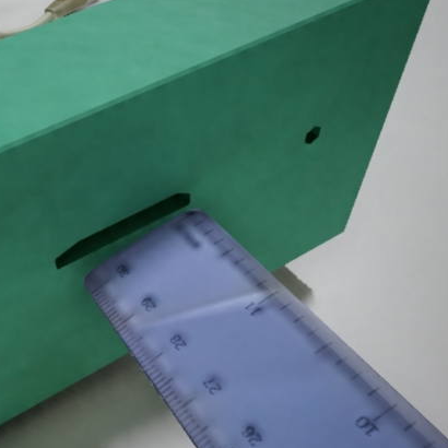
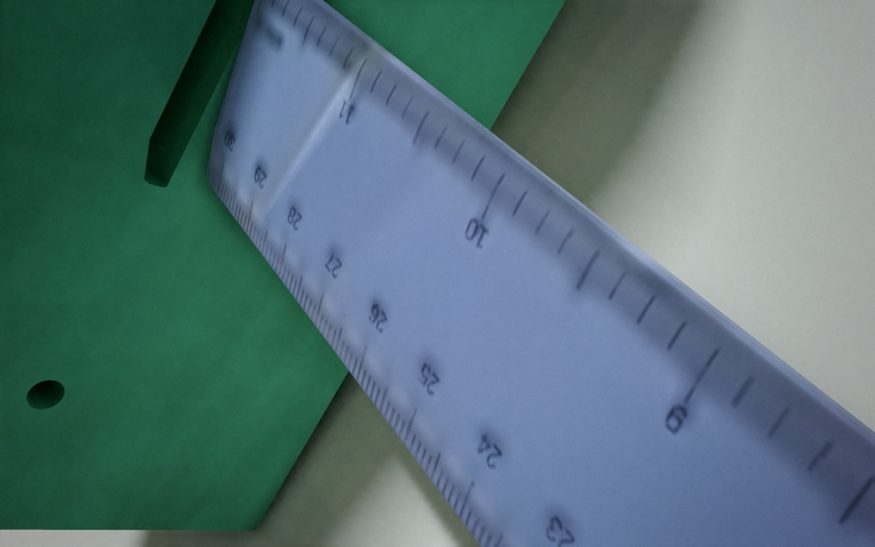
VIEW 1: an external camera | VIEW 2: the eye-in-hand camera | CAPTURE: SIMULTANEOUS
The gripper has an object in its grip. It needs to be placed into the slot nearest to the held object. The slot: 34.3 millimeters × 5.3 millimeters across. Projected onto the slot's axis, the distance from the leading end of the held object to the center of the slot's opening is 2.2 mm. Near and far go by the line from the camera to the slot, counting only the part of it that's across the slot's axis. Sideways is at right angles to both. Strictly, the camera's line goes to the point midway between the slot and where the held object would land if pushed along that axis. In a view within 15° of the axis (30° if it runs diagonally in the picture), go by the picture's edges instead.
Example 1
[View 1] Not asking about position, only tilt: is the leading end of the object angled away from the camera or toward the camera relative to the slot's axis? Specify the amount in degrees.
away, 1°
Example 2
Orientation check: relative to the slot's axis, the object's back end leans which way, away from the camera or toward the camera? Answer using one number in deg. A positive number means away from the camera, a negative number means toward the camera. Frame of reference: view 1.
-1
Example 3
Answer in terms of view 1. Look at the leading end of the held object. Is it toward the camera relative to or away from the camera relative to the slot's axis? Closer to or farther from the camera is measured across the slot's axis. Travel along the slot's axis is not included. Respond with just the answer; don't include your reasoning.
away
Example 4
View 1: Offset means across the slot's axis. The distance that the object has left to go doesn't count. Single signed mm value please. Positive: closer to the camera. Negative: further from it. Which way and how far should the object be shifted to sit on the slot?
3.5
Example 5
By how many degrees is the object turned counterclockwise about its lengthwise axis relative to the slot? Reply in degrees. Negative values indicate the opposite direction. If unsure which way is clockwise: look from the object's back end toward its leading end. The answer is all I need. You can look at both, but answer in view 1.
11
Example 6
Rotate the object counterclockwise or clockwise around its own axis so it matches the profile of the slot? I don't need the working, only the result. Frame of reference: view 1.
clockwise
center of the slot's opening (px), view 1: (125, 227)
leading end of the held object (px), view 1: (136, 240)
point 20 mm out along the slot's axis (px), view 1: (179, 289)
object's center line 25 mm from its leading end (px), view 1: (206, 321)
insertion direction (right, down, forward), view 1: [-0.48, -0.62, 0.62]
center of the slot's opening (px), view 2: (203, 71)
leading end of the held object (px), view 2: (234, 77)
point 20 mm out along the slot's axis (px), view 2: (265, 137)
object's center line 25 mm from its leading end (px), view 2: (316, 163)
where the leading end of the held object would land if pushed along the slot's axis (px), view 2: (228, 70)
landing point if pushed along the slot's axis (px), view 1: (131, 234)
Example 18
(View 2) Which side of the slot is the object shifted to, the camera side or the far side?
The far side, 2.5 mm.
